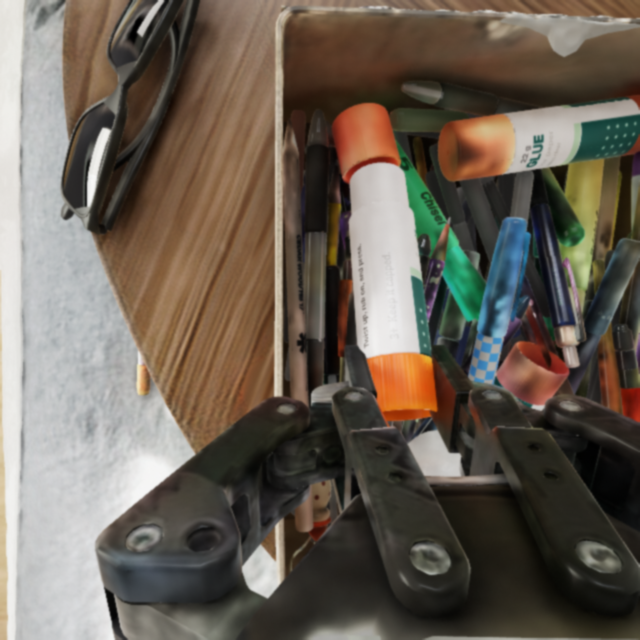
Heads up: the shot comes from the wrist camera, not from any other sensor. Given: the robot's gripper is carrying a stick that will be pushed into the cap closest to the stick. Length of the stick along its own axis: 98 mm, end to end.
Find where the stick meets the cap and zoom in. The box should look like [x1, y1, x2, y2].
[210, 120, 550, 460]
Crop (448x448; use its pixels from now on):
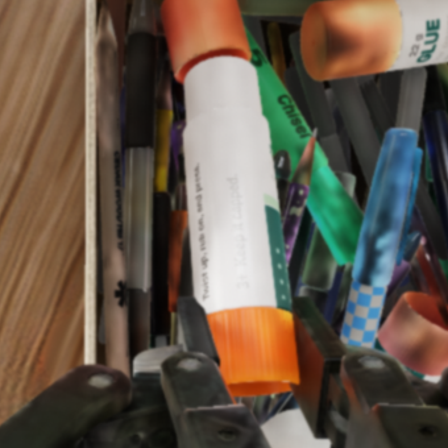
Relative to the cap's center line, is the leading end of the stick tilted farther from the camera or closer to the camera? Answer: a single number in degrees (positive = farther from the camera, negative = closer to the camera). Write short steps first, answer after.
If it were straight, the stick would be seen about 67° from end-on
It's seen about 53° from end-on
Its rear end leans 67 - 53 = 14° closer to the camera, so its leading end points farther from the camera
So: 14
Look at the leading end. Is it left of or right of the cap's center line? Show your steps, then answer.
Leading end at (220, 81), cap at (212, 67)
Gap along the axis ≈ 8.6 mm
Pushed straight in, it lands at (214, 56)
Its miss has a component of 3.9 px right
Scale that way ≈ 3.09 px/mm
Offset = 3.9 / 3.09 = 1.3 mm
So: right
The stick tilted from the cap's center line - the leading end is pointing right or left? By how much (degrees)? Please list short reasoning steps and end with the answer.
Leading end at (220, 81)
50 mm back along its center line: (234, 222)
If it were straight, that would be at (256, 230)
The difference has a component of 19.5 px left
At about 3.38 px/mm, that's 19.5 / 3.38 = 5.8 mm
Its rear end leans asin(5.8 / 50) = 7° that way, so its leading end points right
So: 7 degrees right
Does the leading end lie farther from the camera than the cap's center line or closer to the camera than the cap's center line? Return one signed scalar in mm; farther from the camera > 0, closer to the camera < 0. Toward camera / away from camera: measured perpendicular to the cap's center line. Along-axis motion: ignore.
-7.7
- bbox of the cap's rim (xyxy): [178, 48, 248, 84]
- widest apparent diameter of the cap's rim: 73 px
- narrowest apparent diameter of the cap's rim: 31 px
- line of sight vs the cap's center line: 65 degrees
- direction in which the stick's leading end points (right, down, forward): [-0.04, -0.93, 0.36]
